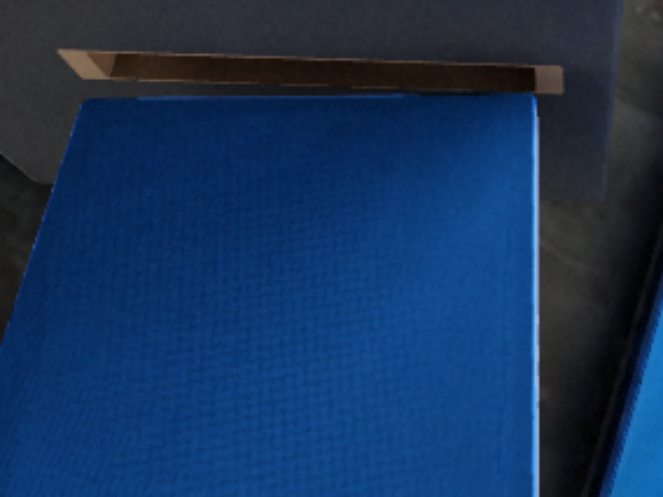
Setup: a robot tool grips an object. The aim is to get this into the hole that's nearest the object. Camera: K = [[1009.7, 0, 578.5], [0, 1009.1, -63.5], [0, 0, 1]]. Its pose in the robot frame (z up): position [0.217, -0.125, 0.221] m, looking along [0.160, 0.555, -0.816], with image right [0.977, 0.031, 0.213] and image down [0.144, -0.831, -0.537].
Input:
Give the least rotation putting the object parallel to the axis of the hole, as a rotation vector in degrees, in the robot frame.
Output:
[0, 0, -1]
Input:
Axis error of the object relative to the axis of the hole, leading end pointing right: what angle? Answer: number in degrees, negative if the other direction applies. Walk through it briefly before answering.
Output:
Leading end at (317, 101)
30 mm back along its center line: (283, 304)
If it were straight, that would be at (278, 303)
The difference has a component of 4.8 px right
At about 7.55 px/mm, that's 4.8 / 7.55 = 0.6 mm
Its rear end leans asin(0.6 / 30) = 1° that way, so its leading end points left
Answer: -1
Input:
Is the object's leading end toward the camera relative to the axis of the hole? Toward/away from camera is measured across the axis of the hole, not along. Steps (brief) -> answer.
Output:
Leading end at (317, 101), hole at (315, 72)
Gap along the axis ≈ 6.2 mm
Pushed straight in, it lands at (324, 64)
Its miss has a component of 9.4 px toward the camera
Scale that way ≈ 2.72 px/mm
Offset = 9.4 / 2.72 = 3.5 mm
Answer: Yes
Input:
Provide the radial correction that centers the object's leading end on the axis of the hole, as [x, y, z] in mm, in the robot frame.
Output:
[-1.3, 0.0, -3.4]
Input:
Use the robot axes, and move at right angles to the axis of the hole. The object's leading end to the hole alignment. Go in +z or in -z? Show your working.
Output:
Move right ≈ -1.1 mm, along [1.00, 0.00, -0.08]
Move away from the camera ≈ 3.5 mm, along [-0.08, 0.00, -1.00]
z: -1.1 × -0.08 + 3.5 × -1.0 = -3.4 mm
Answer: -z
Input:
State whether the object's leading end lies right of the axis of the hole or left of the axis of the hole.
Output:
Right
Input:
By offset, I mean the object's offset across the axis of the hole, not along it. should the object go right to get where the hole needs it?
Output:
no
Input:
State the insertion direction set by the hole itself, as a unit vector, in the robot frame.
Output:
[0.00, 1.00, 0.00]
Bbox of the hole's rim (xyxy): [84, 52, 536, 92]
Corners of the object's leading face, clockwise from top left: (88, 88), (536, 92), (537, 113), (108, 109)
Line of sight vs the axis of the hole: 65°
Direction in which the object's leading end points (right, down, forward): [0.01, -0.83, 0.55]
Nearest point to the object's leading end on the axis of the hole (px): (308, 108)
